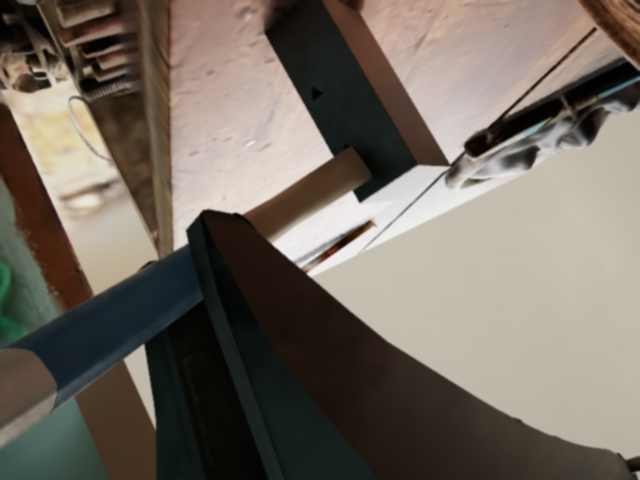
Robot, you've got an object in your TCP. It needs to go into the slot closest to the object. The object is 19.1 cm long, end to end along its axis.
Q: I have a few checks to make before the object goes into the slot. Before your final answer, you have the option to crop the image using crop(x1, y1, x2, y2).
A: crop(280, 100, 410, 230)
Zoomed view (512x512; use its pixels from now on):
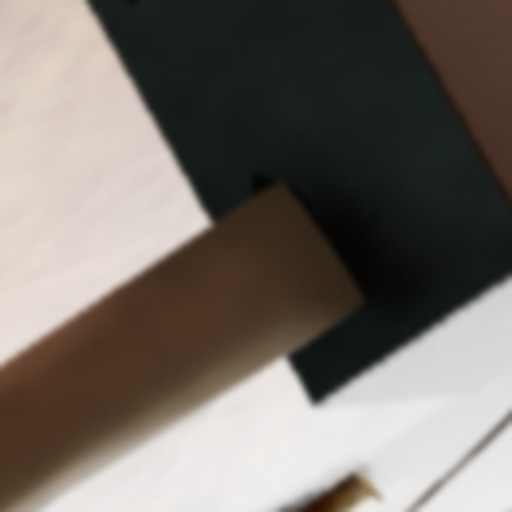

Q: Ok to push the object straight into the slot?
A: No. Tilt the object's tail end 11° toward the top of the picture and 9° further from the camera, pivoting on its leading end. Shift the object 4.2 mm further from the camera. Then guide it straight in.

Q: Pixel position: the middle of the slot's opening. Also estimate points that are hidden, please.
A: [289, 235]

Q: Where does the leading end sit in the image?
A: [323, 241]

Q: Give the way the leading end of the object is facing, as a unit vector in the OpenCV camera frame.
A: [0.34, -0.30, 0.89]

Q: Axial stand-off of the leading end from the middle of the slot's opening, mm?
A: 1.8 mm

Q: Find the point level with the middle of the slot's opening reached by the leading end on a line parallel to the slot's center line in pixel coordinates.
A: [331, 241]
